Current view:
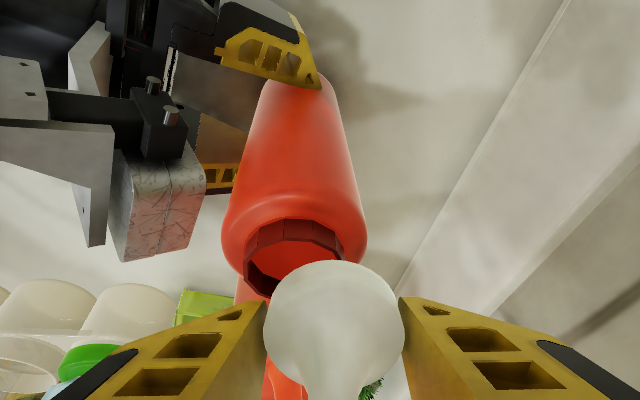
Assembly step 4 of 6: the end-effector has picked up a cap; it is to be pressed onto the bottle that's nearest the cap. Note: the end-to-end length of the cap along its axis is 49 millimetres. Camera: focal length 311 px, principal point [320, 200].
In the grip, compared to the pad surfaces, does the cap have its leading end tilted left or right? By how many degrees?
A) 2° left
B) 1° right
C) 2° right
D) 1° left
C

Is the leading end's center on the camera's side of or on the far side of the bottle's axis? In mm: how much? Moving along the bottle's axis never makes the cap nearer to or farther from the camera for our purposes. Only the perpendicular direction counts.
Far side, 5.4 mm

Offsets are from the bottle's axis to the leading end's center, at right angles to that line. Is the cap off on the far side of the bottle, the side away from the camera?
Yes

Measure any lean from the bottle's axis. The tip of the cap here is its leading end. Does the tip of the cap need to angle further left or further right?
Further left

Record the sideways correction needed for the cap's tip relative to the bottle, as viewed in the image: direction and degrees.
Left, 5°

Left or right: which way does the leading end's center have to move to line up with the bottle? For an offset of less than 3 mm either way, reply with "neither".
Left

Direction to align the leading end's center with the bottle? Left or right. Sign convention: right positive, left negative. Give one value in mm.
-12.1

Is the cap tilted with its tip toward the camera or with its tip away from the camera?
It's tilted 18° with its tip away from the camera.

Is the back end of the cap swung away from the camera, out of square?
No
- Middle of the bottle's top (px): [294, 274]
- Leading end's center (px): [333, 312]
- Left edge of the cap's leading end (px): [270, 311]
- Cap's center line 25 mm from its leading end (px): [333, 384]
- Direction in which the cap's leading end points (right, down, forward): [0.04, -0.36, 0.93]
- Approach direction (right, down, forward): [-0.05, -0.62, 0.78]
